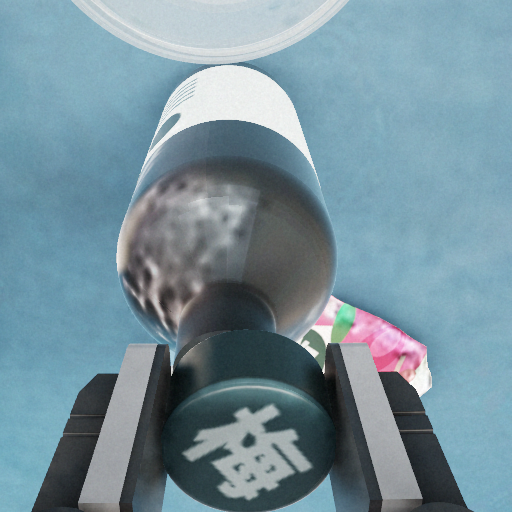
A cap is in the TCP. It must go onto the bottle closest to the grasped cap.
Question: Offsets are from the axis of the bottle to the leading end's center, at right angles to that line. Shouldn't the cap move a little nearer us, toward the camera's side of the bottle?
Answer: No

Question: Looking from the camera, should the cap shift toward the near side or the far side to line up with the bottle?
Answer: Far side

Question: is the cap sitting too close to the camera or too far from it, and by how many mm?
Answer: too close to the camera, 10.4 mm

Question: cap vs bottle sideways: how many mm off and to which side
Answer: 4.4 mm, right

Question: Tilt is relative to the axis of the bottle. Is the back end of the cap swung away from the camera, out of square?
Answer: No

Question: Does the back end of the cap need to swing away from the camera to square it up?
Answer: Yes
